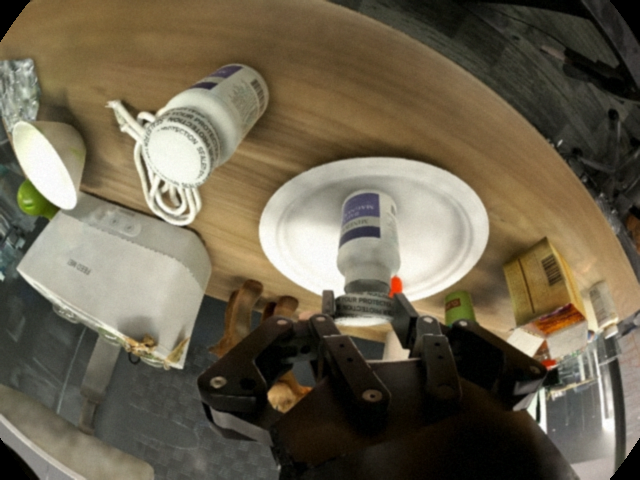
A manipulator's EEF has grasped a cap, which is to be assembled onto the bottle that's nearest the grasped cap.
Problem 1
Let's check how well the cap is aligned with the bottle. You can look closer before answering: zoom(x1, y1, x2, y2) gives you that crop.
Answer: zoom(310, 230, 410, 330)
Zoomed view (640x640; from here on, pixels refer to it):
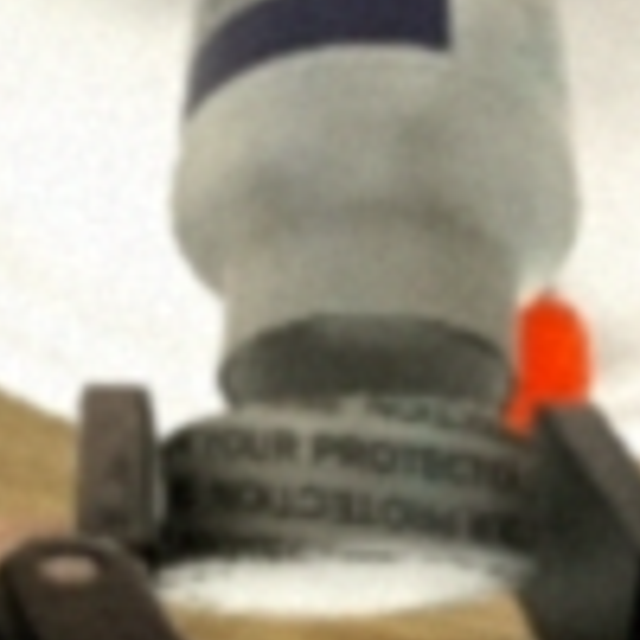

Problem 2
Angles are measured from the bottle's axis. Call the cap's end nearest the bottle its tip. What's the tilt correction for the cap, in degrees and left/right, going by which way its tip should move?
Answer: 4° right

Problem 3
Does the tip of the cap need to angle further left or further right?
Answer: Further right

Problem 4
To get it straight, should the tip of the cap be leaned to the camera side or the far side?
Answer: Lean it 12° to the far side.

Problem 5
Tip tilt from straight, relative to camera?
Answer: 12° toward the camera.
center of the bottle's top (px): (368, 390)
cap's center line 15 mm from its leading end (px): (341, 587)
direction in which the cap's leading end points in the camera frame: [0.03, -0.89, 0.46]
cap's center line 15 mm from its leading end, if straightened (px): (330, 578)
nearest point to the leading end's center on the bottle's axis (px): (366, 447)
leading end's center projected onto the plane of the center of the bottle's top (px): (341, 387)
